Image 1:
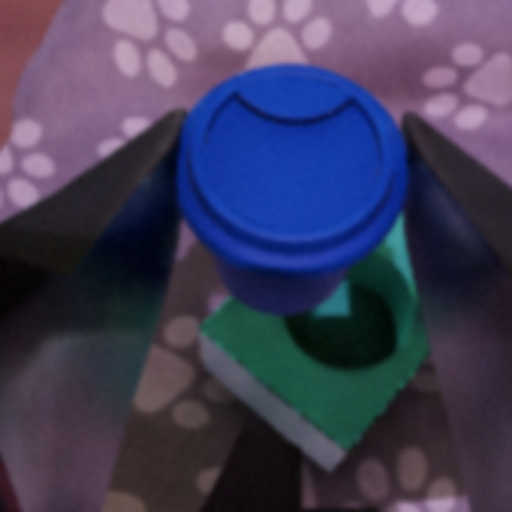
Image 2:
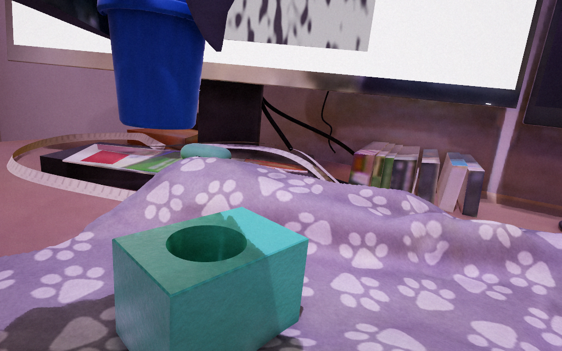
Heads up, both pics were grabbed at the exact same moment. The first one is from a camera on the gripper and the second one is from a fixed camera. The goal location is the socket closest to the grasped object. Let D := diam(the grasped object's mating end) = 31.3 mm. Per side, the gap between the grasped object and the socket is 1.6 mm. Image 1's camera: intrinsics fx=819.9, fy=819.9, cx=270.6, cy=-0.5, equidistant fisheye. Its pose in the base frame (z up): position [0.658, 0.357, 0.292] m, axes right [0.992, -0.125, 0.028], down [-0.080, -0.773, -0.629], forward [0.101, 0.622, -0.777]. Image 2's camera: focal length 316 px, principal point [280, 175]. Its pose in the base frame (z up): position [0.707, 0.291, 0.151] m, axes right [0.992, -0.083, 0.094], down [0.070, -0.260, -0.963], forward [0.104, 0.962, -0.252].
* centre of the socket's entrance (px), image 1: [348, 306]
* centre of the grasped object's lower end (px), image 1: [281, 254]
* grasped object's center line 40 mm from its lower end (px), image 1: [291, 161]
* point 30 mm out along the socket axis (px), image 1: [363, 266]
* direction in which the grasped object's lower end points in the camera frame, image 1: [-0.03, 0.64, 0.77]
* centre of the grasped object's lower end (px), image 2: [158, 125]
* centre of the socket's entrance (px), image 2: [207, 241]
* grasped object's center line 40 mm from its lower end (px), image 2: [159, 12]
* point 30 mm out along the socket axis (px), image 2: [210, 175]
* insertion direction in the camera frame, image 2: [-0.09, 0.96, 0.25]
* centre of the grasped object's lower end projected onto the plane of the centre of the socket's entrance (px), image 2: [159, 241]
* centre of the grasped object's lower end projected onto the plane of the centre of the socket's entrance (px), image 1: [273, 322]
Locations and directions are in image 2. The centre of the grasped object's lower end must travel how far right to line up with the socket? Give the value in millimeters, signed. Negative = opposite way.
19.8
